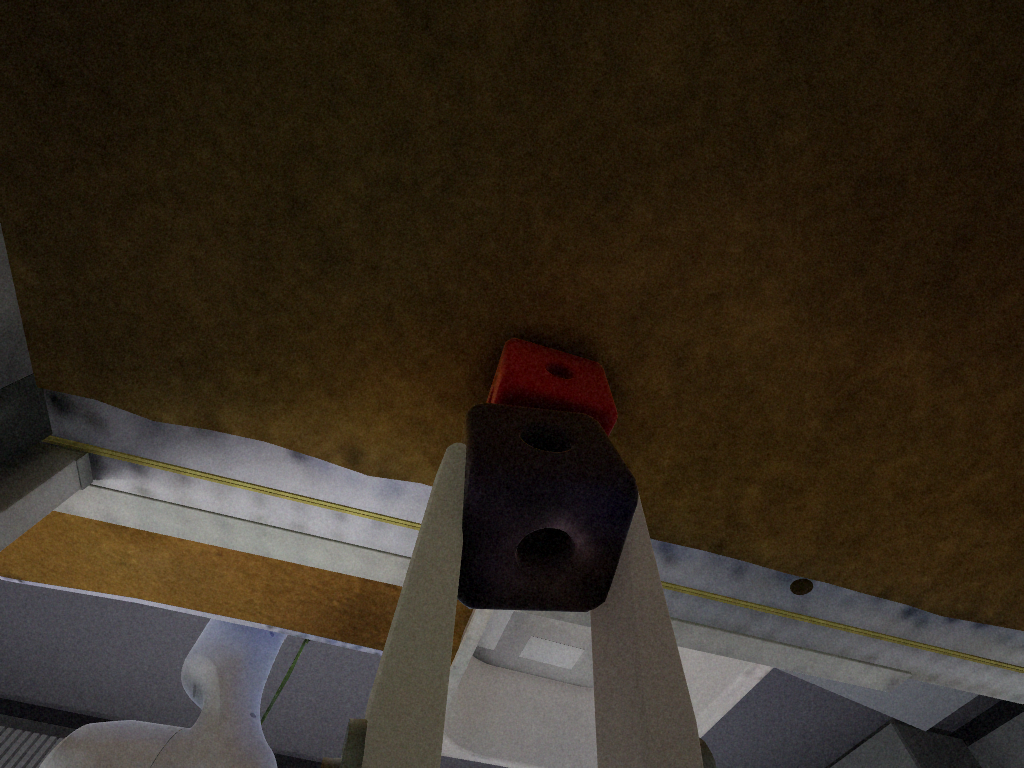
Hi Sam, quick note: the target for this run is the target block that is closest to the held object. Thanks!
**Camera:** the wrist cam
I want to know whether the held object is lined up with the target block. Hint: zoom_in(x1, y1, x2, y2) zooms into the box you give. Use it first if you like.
zoom_in(380, 310, 680, 610)
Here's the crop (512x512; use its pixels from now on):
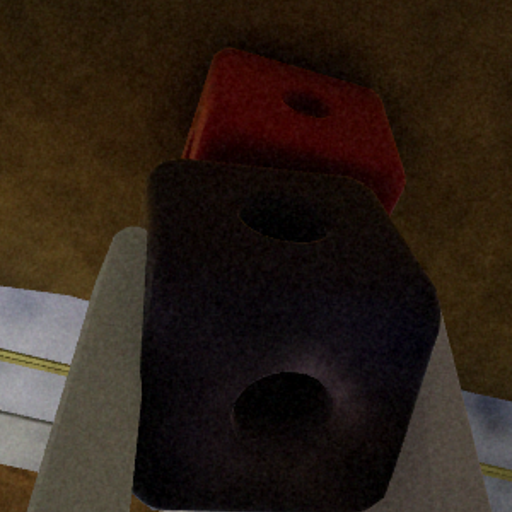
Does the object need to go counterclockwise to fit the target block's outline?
No
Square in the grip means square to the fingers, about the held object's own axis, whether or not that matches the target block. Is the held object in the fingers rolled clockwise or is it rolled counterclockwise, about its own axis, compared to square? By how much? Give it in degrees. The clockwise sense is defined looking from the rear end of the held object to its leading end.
counterclockwise, 5°
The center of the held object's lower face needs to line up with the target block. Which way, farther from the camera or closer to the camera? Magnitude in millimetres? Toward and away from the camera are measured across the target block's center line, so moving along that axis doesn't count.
closer, 0.8 mm
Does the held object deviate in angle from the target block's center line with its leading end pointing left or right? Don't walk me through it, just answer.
left
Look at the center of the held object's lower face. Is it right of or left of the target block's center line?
left
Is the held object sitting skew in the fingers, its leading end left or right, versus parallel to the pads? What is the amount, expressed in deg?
0°
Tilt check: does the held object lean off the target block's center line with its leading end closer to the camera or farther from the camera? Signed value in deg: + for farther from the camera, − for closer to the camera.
6
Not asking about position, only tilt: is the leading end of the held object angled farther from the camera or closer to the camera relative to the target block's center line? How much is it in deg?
farther, 6°
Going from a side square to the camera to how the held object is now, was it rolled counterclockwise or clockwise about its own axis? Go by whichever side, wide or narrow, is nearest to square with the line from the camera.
clockwise
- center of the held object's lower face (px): [241, 259]
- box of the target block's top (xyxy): [157, 126, 407, 331]
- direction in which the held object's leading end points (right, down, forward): [-0.12, -0.38, 0.92]
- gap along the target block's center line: 5.1 mm
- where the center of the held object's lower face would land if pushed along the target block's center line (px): [242, 239]
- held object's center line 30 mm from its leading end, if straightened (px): [233, 410]
